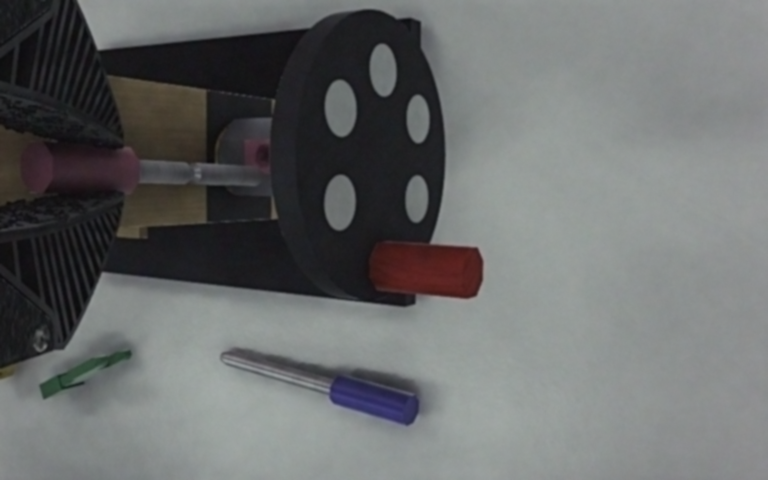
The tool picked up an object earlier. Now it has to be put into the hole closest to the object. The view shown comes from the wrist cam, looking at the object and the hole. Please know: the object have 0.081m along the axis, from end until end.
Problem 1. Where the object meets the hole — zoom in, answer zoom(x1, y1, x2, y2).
zoom(180, 130, 300, 250)
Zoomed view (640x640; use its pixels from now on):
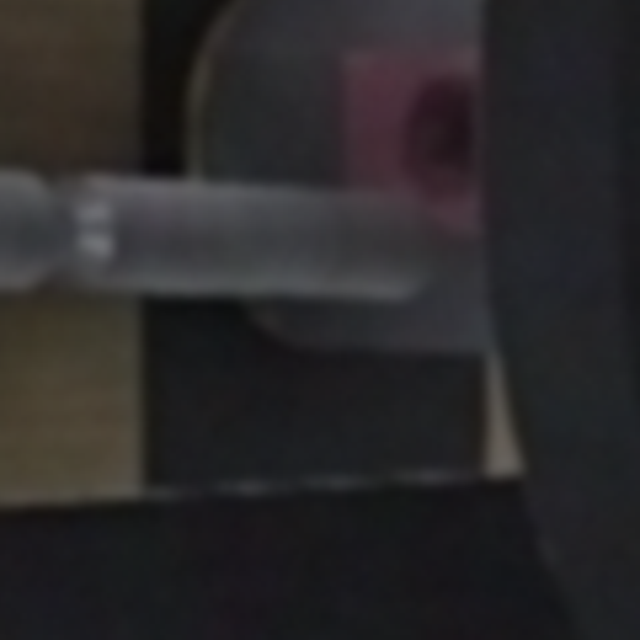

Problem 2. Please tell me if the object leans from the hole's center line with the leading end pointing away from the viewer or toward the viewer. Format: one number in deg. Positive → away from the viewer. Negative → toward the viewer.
0

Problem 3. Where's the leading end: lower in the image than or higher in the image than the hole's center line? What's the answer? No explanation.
Lower

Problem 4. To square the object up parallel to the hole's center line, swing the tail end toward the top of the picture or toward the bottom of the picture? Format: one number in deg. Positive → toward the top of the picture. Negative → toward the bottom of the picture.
-1

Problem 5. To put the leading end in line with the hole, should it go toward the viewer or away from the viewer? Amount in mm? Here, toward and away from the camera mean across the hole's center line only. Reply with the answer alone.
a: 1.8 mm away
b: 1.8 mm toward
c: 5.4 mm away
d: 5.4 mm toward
a
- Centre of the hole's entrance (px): (447, 142)
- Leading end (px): (437, 247)
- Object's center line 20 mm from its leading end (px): (206, 238)
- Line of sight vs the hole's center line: 40 deg
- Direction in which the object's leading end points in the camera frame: [0.51, -0.04, 0.86]
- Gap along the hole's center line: 3.0 mm
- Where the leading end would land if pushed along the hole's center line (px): (469, 247)
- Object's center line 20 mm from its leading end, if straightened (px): (204, 244)
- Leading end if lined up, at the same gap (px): (415, 140)
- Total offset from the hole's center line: 6.6 mm
